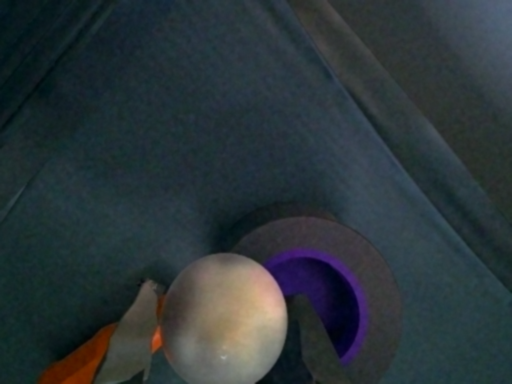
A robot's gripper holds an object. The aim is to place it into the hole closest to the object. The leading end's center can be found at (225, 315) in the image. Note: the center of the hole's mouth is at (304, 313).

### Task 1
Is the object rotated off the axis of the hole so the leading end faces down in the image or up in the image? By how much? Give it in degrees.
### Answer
Up, 1 degree
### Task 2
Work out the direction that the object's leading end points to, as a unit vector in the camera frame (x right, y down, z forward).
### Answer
[-0.03, 0.08, 1.00]
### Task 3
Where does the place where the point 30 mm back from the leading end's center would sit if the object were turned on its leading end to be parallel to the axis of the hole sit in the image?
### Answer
(211, 342)
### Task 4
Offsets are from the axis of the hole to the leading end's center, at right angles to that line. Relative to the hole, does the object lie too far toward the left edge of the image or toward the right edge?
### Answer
It lies too far toward the left edge.
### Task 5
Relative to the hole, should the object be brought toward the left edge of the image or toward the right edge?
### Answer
It should be brought toward the right edge.
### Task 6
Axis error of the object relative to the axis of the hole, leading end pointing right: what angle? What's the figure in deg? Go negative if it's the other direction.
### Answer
-4
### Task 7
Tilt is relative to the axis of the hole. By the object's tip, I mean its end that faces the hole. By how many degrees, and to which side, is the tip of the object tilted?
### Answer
4° to the left
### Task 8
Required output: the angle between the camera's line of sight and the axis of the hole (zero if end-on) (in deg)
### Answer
12 degrees
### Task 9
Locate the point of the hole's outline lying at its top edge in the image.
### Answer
(303, 256)
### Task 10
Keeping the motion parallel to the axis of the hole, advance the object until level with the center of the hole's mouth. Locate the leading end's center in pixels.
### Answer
(231, 304)
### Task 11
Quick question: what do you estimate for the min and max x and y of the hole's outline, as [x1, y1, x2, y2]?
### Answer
[248, 257, 359, 371]
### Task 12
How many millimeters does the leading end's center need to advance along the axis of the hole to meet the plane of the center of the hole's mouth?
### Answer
Unclear from nearly end-on: about 8 to 24 mm. A side view would settle it.
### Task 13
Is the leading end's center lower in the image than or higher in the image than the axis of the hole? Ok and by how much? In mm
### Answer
Higher, 3 mm
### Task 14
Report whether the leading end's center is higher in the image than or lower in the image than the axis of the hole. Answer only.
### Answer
Higher
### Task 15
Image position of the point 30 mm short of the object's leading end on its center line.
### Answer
(219, 345)
